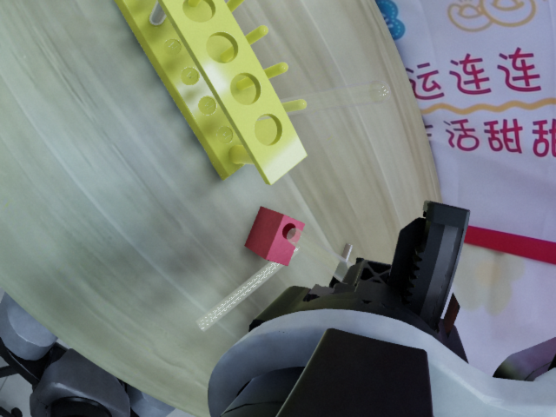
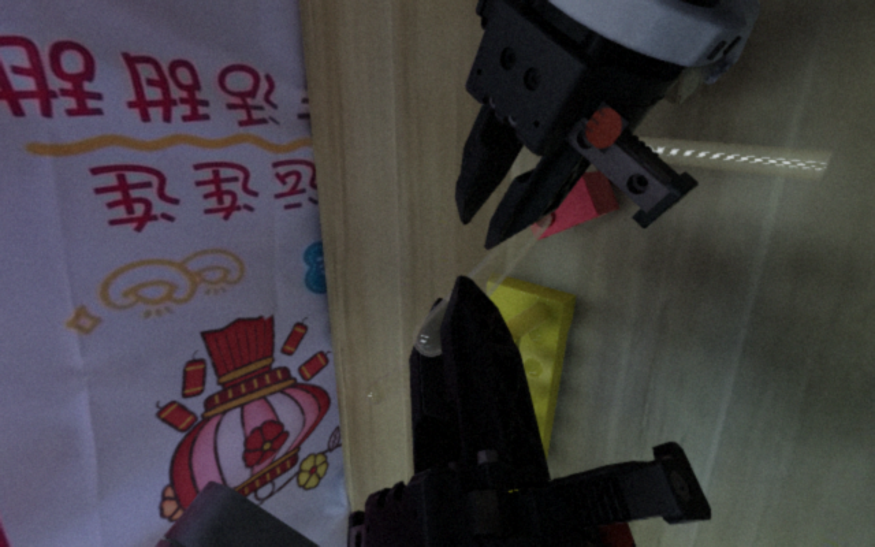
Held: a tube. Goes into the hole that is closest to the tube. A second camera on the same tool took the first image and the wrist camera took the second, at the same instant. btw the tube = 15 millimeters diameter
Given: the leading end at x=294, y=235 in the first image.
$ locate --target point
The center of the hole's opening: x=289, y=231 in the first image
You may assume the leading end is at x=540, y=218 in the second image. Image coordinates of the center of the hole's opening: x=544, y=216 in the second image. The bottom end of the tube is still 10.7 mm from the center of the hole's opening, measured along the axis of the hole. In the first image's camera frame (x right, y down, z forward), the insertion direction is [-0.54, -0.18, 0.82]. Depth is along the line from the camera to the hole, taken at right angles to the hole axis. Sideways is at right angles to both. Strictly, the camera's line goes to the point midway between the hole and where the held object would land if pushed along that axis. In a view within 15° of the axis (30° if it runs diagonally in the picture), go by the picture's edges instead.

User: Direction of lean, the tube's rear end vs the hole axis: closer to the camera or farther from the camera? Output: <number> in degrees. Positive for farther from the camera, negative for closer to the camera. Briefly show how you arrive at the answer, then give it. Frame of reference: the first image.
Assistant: Leading end at x=294, y=235
50 mm back along its center line: x=317, y=252
If it were straight, that would be at x=330, y=251
The difference has a component of 10.3 px closer to the camera
At about 0.87 px/mm, that's 10.3 / 0.87 = 11.8 mm
Its rear end leans asin(11.8 / 50) = 14° that way, so its leading end points farther from the camera
Final answer: -14

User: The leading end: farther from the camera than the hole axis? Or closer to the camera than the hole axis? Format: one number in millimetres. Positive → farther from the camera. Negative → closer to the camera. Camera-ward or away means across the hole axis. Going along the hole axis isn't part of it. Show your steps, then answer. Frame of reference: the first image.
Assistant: The first image: leading end at x=294, y=235, hole at x=289, y=231
The second image: leading end at x=540, y=218, hole at x=544, y=216
Let g be the gap along the axis, d the offset away from the first image's camera, and s the offset downward in the first image
s ≈ 2.0 mm
In the first image it looks 6.0 mm out along the axis: 0.62 g + 0.78 d = 6.0
In the second image it looks 0.6 mm across the axis (down is positive): -0.99 d - 0.13 s = 0.6
Solving: g = 10.8 mm, d = -0.9 mm
Final answer: -0.9

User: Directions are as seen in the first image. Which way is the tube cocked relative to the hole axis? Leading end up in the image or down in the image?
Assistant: up
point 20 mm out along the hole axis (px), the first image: x=301, y=236
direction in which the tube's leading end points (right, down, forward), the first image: [-0.31, -0.17, 0.94]
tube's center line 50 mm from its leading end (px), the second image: x=515, y=245
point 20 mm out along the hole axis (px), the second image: x=530, y=219
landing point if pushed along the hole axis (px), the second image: x=547, y=216
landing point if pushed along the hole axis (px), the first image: x=287, y=232

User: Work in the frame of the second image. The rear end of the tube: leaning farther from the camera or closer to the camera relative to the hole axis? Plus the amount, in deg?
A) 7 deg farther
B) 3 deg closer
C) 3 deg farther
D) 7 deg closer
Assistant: D

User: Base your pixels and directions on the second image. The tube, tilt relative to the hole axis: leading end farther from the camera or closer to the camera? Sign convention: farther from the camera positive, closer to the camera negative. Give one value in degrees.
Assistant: 7

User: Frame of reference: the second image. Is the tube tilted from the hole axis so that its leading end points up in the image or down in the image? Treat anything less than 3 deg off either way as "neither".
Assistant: up

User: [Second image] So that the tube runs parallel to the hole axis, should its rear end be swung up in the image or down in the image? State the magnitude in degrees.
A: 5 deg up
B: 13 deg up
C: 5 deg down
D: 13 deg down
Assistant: B
